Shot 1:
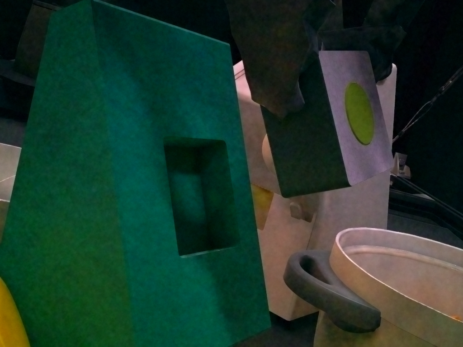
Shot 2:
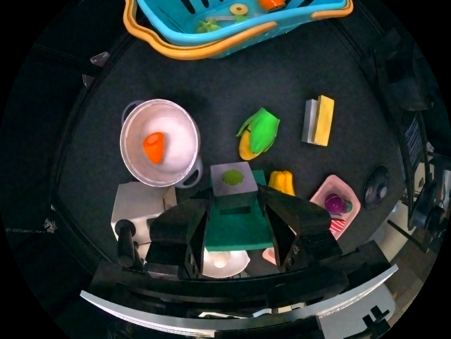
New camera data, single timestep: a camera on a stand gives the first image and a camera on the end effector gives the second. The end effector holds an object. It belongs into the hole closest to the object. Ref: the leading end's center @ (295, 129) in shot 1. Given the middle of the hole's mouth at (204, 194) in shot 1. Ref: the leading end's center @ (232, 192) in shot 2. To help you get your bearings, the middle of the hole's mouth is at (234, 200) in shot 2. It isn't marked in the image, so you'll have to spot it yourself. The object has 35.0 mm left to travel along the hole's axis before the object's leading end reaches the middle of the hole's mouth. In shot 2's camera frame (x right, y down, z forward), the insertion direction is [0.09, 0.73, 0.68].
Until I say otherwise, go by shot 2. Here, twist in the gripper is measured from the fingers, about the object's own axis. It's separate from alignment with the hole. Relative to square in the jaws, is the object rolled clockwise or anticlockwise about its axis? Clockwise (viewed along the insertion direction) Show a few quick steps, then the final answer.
Across its leading end, its midline runs from (213, 194) to (250, 189)
Square in the fingers, that would run from (213, 192) to (251, 191)
So it's rolled about 7° anticlockwise
=> anticlockwise
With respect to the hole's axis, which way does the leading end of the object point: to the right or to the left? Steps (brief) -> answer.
Leading end at (232, 192)
20 mm back along its center line: (232, 177)
If it were straight, that would be at (231, 177)
The difference has a component of 1.7 px to the right
At about 1.14 px/mm, that's 1.7 / 1.14 = 1.5 mm
Its rear end leans asin(1.5 / 20) = 4° that way, so its leading end points to the left
=> left
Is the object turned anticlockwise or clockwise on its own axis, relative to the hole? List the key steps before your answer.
Across its leading end, its midline runs from (213, 194) to (250, 189)
Matched to the hole, that would run from (213, 192) to (251, 191)
So it's rolled about 8° anticlockwise
=> anticlockwise
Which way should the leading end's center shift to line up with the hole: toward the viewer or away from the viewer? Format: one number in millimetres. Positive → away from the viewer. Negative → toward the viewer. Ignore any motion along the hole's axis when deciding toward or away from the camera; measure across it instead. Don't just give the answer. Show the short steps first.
Shot 2: leading end at (232, 192), hole at (234, 200)
Shot 1: leading end at (295, 129), hole at (204, 194)
Let g be the gap along the axis, d the offset away from shot 2's camera, and s the offset to the right in shot 2
s ≈ -2.0 mm
In shot 2 it looks 8.5 mm out along the axis: 0.59 g + 0.81 d + 0.01 s = 8.5
In shot 1 it looks 30.8 mm out along the axis: 0.84 g - 0.02 d - 0.54 s = 30.8
Solving: g = 35.0 mm, d = -15.0 mm
=> 15.0
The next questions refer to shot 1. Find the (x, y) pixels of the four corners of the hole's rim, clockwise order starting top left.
(162, 135), (225, 140), (241, 246), (179, 258)
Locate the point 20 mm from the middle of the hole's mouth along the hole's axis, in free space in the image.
(257, 185)
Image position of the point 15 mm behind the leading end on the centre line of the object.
(340, 118)
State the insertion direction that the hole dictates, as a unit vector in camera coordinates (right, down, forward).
[-0.85, 0.16, 0.50]
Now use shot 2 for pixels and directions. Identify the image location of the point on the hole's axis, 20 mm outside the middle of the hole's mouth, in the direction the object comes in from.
(234, 190)
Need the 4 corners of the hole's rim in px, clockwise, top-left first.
(219, 189), (248, 187), (252, 213), (219, 215)
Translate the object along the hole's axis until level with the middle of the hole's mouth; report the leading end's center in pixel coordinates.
(234, 211)
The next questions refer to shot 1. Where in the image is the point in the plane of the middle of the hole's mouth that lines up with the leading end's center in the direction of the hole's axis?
(200, 150)
